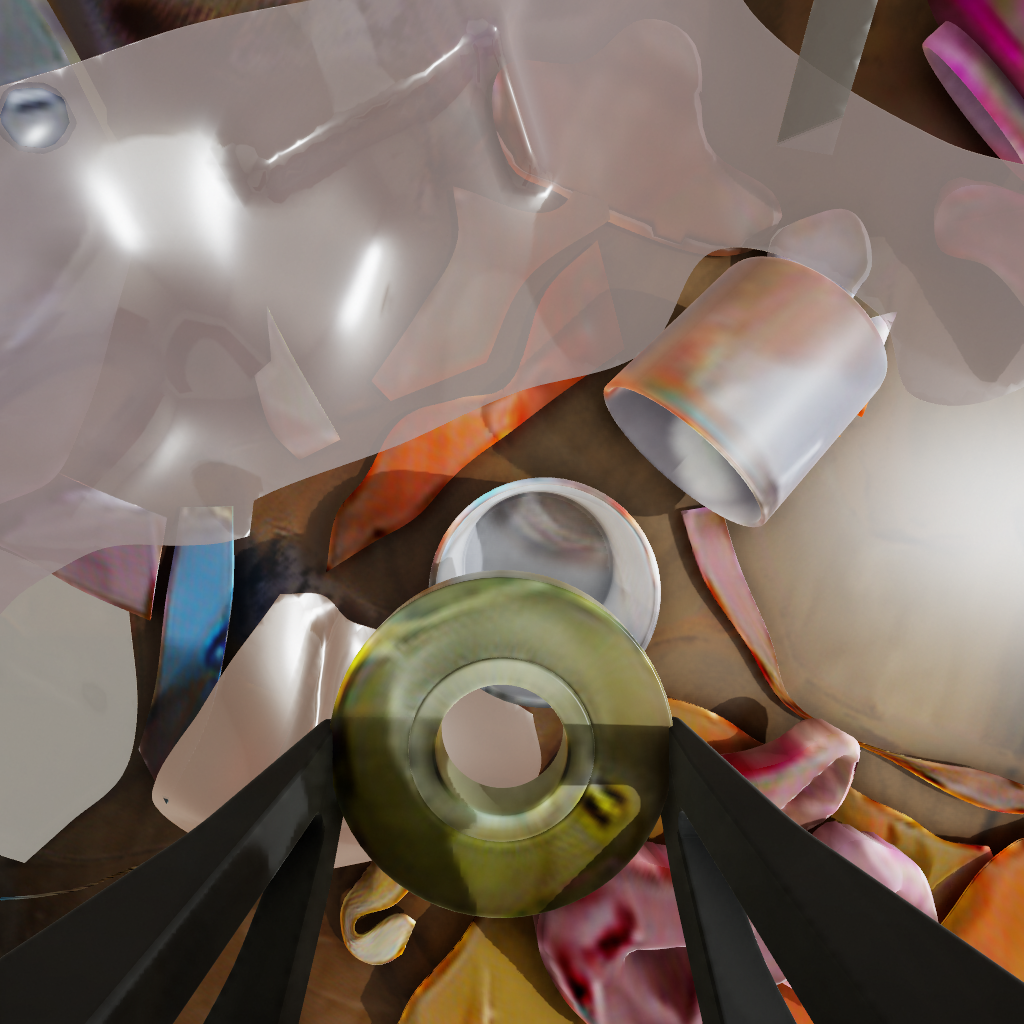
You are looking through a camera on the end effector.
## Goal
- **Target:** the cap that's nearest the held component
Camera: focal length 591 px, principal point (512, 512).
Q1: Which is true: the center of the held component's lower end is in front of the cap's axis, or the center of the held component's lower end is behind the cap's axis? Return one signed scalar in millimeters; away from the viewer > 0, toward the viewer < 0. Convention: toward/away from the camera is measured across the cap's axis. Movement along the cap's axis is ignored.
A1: 23
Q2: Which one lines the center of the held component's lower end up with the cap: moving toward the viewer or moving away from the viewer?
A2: toward
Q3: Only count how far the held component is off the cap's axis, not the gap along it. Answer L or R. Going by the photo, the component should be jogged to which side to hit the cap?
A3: R
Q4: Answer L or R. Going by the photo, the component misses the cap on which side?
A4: L
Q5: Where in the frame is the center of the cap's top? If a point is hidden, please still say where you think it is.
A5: (544, 594)
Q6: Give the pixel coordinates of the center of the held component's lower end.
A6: (502, 727)
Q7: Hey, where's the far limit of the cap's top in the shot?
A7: (549, 710)
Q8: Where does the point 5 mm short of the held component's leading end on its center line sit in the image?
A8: (502, 738)
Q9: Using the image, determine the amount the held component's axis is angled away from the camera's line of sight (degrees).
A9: 22 deg
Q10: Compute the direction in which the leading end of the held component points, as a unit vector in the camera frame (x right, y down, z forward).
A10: [0.00, -0.04, 1.00]
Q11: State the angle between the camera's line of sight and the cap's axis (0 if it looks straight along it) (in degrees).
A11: 11 deg
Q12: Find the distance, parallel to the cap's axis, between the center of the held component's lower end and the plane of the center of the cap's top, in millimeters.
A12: Unclear when looking along the axis: probably 0 to 11 mm. A side view would settle it.
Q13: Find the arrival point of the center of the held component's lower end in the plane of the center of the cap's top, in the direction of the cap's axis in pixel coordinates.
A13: (502, 718)
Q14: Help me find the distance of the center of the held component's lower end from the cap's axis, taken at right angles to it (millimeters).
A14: 25 mm
